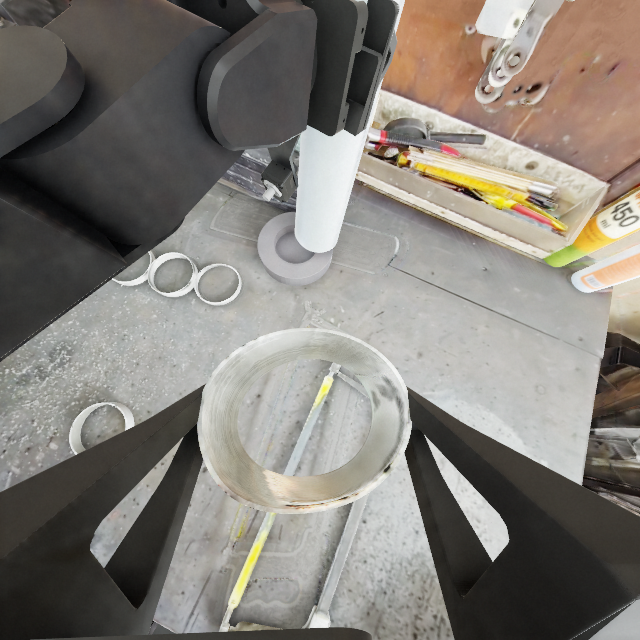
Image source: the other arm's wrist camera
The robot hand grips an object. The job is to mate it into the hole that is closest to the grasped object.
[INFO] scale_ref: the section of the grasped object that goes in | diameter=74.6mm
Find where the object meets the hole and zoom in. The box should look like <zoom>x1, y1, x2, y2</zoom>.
<zoom>200, 120, 380, 300</zoom>
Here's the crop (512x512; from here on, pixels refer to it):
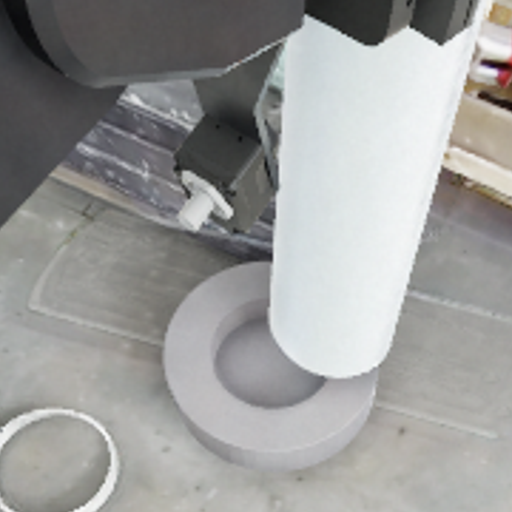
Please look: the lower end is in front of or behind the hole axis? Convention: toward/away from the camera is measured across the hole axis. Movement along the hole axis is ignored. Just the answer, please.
Behind
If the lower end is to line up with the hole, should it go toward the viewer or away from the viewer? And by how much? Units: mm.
11 mm toward
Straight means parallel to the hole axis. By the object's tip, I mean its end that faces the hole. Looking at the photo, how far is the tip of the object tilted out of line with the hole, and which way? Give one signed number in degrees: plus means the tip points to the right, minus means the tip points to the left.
-5°
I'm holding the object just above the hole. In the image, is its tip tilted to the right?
No
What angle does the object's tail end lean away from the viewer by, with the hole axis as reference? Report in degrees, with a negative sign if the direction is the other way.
11
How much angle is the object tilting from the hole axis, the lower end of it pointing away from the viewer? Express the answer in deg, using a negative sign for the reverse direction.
-11
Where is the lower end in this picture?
[330, 328]
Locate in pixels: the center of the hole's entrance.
[272, 352]
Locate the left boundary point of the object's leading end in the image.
[268, 322]
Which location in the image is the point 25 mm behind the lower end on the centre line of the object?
[336, 296]
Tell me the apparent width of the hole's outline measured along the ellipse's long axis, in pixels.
125
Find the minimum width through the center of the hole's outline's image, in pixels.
110
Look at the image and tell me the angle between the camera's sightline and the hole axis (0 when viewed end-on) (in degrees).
32
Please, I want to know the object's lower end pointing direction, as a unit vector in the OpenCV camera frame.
[-0.14, 0.44, 0.89]
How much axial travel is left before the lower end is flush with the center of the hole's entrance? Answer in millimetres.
Hard to tell at this size: about 0 to 31 mm. A closer look would settle it.
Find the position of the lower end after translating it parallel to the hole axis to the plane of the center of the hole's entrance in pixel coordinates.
[330, 336]
